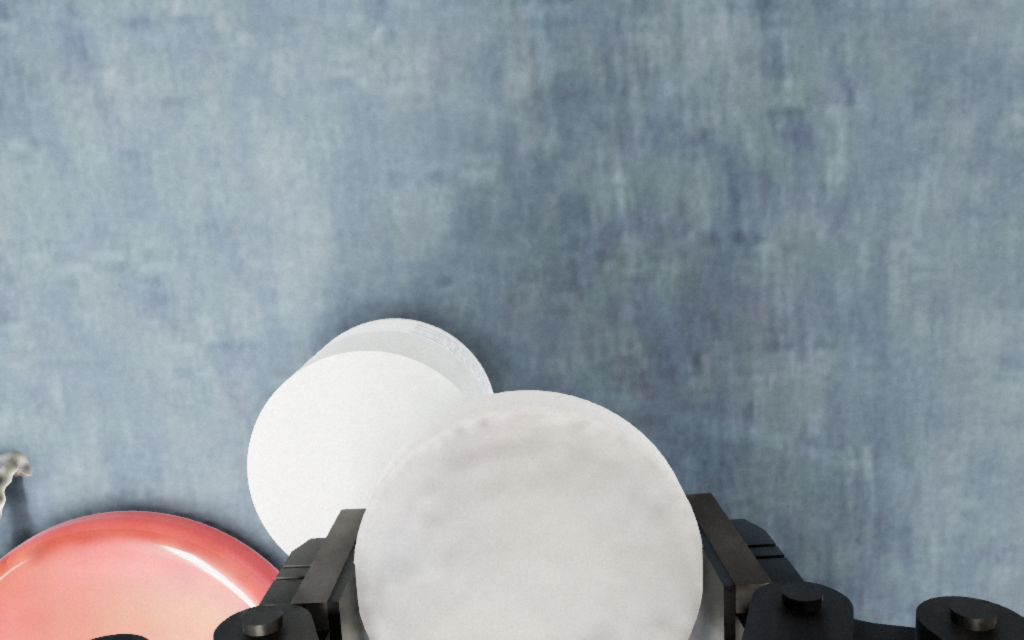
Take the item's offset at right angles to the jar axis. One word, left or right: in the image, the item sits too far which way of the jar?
right

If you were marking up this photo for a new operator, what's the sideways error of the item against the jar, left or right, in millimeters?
Right, 30 mm

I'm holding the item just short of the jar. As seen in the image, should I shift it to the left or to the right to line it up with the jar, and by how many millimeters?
To the left, 30 mm
